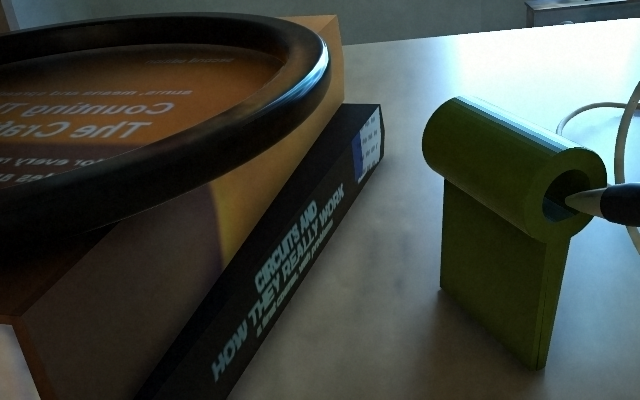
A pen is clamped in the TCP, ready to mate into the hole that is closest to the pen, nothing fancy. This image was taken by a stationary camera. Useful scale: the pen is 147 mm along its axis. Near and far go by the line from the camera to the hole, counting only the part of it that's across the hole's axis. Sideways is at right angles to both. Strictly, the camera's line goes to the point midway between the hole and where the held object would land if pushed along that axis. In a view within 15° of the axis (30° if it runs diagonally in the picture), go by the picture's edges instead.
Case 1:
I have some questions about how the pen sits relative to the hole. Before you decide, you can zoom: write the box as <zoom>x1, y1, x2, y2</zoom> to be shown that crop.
<zoom>520, 140, 640, 260</zoom>
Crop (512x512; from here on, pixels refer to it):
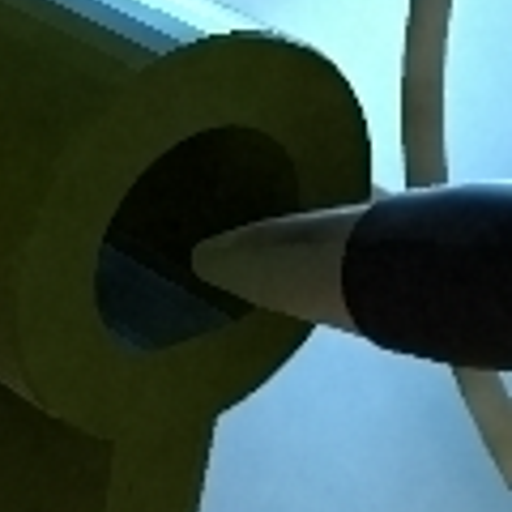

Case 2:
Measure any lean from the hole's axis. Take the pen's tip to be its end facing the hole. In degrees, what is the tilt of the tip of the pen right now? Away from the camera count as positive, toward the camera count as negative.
+12°

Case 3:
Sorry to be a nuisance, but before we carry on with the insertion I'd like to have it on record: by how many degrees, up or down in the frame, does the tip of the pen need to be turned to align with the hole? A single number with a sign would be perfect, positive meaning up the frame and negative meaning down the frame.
+17°

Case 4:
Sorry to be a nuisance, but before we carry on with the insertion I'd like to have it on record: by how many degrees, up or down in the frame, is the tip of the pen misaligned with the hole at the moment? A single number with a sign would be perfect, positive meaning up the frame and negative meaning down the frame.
-17°

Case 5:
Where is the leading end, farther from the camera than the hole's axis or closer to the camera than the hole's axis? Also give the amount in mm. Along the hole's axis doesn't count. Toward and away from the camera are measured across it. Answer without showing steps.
0.5 mm closer
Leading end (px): (208,259)
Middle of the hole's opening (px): (198,244)
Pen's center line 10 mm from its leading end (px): (326,267)
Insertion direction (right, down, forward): [-0.38, -0.39, 0.84]
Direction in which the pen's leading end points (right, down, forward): [-0.34, -0.05, 0.94]
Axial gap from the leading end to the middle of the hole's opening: 1.7 mm
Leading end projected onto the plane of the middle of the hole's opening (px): (189,248)
